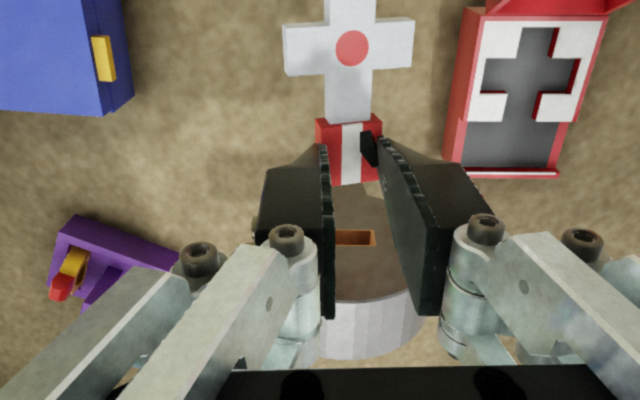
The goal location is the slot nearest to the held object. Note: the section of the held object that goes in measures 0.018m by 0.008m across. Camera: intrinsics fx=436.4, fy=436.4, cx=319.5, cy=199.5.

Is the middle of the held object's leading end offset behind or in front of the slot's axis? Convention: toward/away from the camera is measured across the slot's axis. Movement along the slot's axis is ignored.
in front

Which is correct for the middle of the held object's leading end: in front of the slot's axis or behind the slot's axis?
in front

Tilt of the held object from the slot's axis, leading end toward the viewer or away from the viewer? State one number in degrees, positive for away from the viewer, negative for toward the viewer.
+1

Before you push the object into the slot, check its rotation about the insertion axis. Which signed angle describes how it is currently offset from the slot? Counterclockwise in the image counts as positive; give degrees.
+15°

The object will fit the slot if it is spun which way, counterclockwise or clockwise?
clockwise

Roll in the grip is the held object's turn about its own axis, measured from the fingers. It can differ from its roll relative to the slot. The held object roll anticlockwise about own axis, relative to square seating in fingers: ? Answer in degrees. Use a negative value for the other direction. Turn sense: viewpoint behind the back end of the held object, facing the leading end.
+14

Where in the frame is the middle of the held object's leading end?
[346, 178]

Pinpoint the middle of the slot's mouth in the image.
[345, 237]

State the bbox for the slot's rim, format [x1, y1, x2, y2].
[318, 230, 372, 245]

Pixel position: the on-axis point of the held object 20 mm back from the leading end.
[348, 116]

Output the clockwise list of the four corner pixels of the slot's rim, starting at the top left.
[318, 230], [370, 230], [372, 245], [318, 244]

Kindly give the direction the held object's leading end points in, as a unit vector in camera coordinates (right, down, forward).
[0.01, 0.85, 0.52]

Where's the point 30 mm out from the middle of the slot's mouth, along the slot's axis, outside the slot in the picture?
[347, 160]

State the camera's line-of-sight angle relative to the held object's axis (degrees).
61

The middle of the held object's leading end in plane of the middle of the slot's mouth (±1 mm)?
no

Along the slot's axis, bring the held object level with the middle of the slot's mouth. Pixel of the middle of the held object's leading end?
[344, 250]
